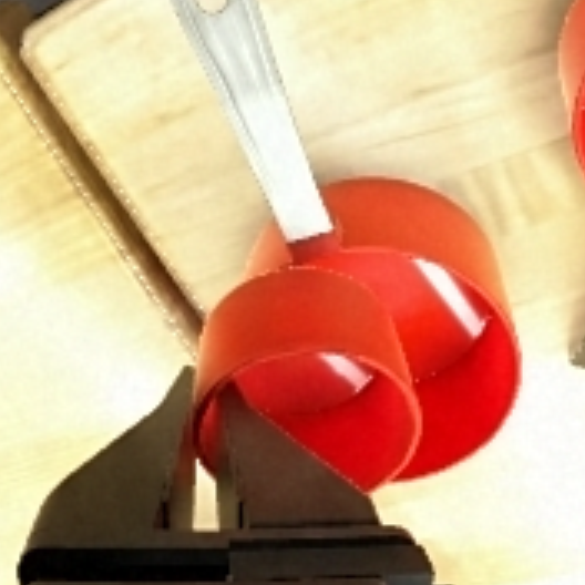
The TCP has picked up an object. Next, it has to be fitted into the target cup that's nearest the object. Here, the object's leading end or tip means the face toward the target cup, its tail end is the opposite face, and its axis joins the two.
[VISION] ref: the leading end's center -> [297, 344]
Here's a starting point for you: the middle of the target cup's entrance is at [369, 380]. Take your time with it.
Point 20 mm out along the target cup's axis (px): [367, 429]
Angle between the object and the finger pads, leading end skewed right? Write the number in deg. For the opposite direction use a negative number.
1
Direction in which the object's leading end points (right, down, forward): [-0.03, -0.65, 0.76]
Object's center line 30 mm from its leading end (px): [305, 423]
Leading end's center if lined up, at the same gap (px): [368, 402]
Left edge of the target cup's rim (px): [224, 365]
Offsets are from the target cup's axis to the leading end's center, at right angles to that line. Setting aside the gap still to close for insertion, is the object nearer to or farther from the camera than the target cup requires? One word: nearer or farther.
nearer
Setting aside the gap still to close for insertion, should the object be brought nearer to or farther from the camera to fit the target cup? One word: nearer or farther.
farther
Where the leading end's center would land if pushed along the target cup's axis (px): [300, 323]
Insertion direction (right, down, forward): [0.14, -0.64, 0.76]
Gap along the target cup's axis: 9.1 mm
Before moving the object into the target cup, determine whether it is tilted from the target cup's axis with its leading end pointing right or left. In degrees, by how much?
Left, 10°
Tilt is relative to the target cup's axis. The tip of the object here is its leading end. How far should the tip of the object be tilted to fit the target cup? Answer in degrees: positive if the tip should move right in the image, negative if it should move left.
+10°
